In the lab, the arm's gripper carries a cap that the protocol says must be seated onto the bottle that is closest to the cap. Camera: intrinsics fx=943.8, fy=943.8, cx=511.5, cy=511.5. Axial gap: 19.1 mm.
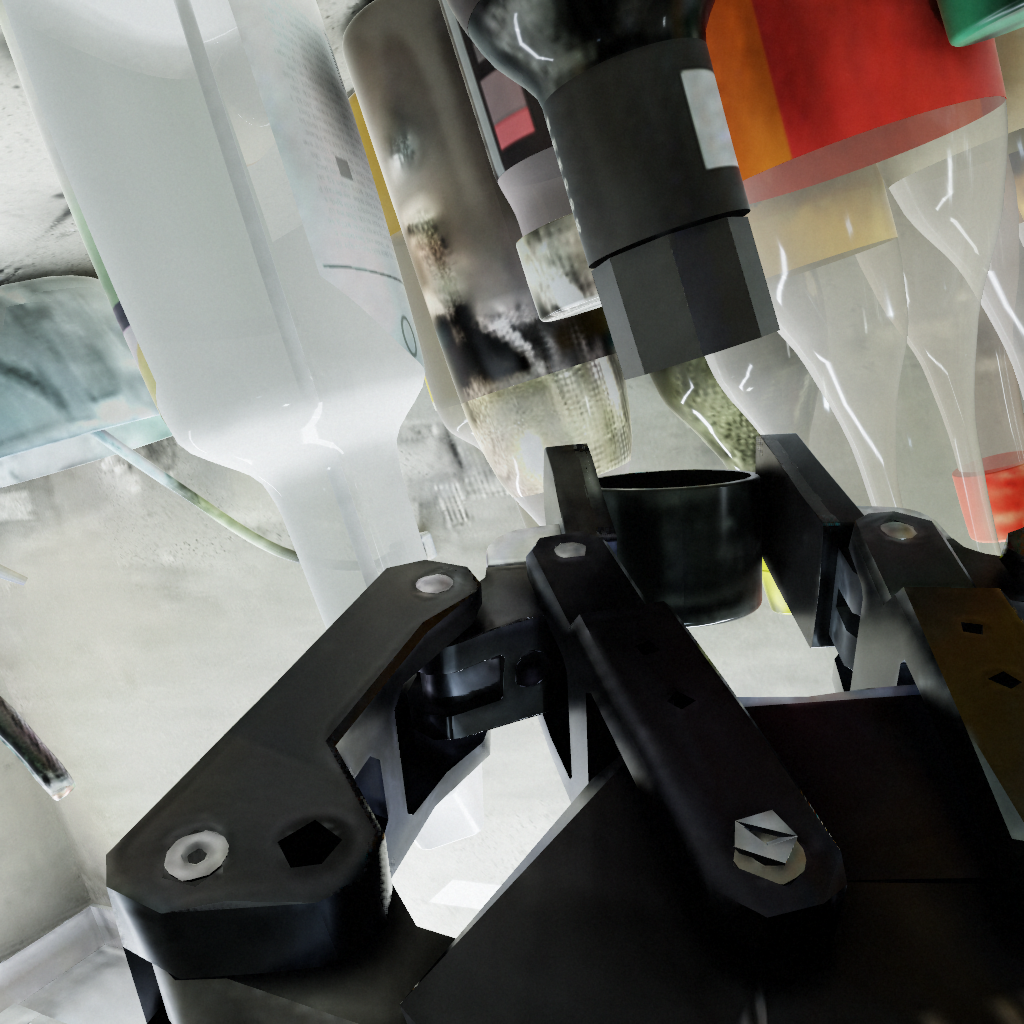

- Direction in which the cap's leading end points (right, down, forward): [-0.07, -0.99, -0.13]
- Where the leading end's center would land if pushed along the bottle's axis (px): [635, 377]
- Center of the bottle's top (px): [700, 355]
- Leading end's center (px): [666, 477]
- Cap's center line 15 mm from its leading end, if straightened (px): [690, 555]
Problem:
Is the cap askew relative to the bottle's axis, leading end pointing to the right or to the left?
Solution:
Right
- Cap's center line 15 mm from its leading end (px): [670, 558]
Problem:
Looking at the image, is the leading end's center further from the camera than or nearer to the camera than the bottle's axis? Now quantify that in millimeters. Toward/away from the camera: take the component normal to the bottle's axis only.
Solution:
Can't tell exactly from this view: somewhere between 19.0 mm nearer and 0.0 mm. I'd look again from closer, or from another side.
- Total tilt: 14 degrees
